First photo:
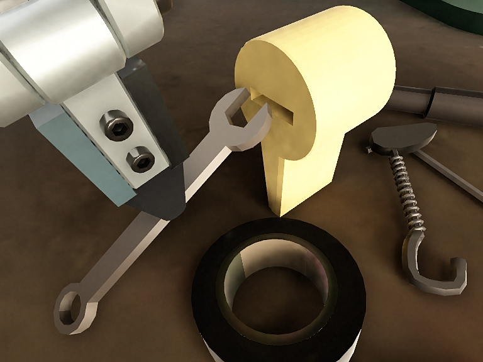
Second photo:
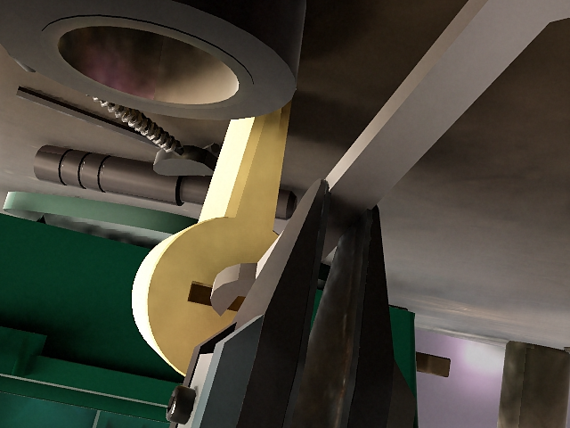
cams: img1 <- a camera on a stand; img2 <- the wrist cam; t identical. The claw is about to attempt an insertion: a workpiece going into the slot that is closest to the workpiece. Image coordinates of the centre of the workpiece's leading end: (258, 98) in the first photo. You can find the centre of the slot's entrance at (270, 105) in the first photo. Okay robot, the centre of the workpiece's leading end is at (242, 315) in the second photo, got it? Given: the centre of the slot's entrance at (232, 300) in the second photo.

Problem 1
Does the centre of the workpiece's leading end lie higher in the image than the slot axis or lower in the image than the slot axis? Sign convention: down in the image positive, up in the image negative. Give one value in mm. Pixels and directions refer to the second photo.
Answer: 3.3
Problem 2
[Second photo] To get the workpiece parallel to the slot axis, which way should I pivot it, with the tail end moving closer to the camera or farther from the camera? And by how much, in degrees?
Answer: 2.6° closer
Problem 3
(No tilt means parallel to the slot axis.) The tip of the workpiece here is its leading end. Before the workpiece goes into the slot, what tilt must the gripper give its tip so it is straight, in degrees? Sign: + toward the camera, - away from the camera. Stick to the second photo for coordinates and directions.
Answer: -2.6°
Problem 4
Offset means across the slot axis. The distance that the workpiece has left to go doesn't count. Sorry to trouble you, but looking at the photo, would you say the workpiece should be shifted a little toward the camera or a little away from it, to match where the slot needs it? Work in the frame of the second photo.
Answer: toward
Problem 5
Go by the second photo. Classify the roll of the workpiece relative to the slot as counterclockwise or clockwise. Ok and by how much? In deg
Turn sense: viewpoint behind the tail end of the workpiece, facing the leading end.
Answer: 5.7° clockwise
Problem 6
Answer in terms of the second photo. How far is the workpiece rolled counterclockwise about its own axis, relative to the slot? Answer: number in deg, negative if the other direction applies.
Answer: -5.7
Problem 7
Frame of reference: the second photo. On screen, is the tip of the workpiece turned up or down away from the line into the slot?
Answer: down
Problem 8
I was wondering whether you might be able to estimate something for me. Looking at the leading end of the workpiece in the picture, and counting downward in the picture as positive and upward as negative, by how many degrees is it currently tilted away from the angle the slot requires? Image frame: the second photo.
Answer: +29.7°
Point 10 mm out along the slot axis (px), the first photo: (247, 117)
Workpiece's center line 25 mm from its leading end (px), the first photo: (210, 153)
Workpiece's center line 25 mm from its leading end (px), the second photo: (285, 265)
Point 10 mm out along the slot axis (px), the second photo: (243, 301)
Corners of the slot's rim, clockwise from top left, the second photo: (192, 280), (274, 299), (270, 318), (187, 301)
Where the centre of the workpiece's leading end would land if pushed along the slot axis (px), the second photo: (238, 314)
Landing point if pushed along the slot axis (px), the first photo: (265, 94)
